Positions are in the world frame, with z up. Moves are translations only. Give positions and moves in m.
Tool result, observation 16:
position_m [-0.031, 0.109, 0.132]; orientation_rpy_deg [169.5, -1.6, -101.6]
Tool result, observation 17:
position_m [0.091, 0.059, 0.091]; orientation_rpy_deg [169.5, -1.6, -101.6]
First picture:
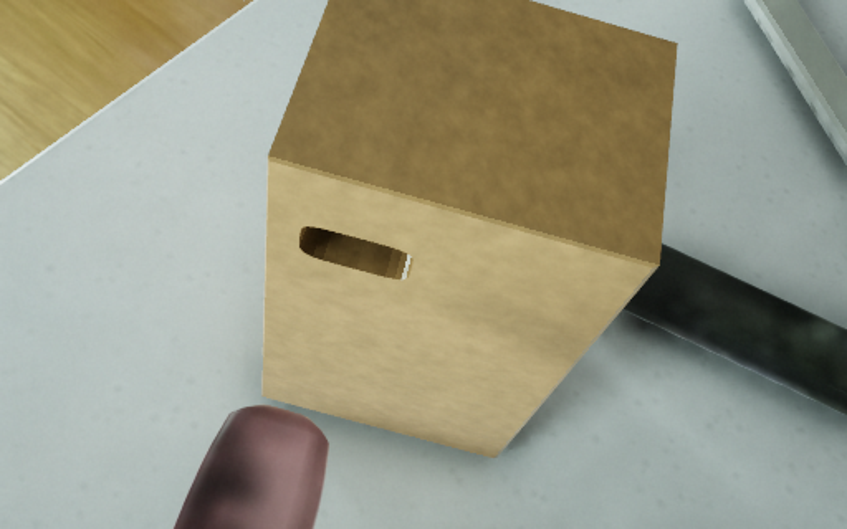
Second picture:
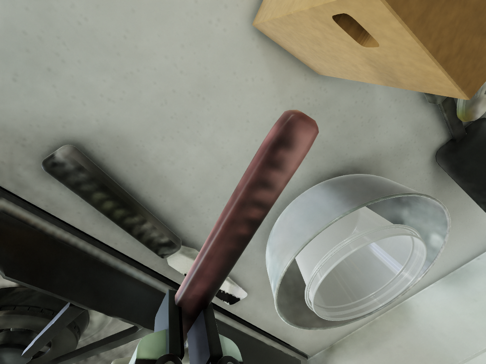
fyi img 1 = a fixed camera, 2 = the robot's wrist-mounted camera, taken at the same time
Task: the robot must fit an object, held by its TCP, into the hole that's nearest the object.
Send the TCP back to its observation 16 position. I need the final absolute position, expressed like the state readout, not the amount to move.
[-0.031, 0.109, 0.132]
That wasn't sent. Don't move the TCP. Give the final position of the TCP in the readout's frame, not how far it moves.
[0.091, 0.059, 0.091]
